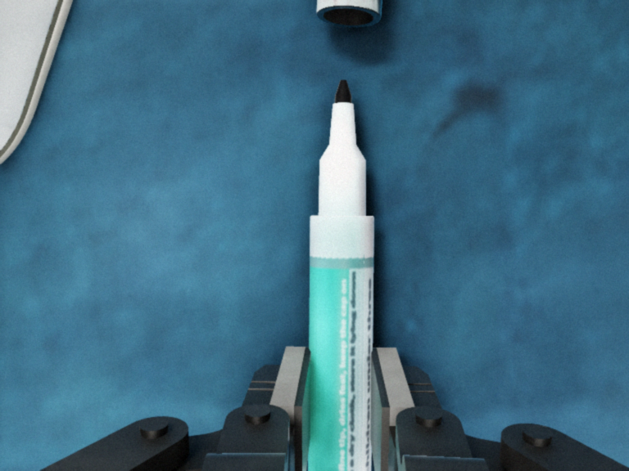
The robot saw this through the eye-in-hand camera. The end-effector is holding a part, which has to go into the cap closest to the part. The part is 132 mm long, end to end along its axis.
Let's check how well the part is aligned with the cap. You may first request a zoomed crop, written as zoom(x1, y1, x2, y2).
zoom(220, 0, 450, 230)
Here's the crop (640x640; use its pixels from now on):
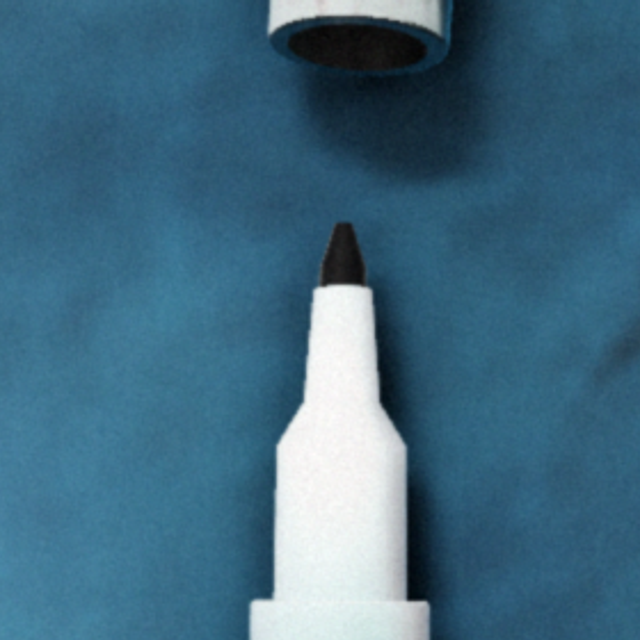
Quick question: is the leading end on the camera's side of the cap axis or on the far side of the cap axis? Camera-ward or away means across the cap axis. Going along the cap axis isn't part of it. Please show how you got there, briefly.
Leading end at x=343, y=224, cap at x=357, y=48
Gap along the axis ≈ 15.0 mm
Pushed straight in, it lands at x=355, y=55
Its miss has a component of 7.4 px away from the camera
Scale that way ≈ 3.69 px/mm
Offset = 7.4 / 3.69 = 2.0 mm
Answer: Far side
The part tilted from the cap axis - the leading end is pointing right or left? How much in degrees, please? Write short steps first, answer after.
Leading end at x=343, y=224
30 mm back along its center line: x=340, y=557
If it were straight, that would be at x=319, y=556
The difference has a component of 21.0 px right
At about 11.05 px/mm, that's 21.0 / 11.05 = 1.9 mm
Its rear end leans asin(1.9 / 30) = 4° that way, so its leading end points left
Answer: 4 deg left
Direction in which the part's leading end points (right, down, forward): [0.01, -1.00, -0.03]
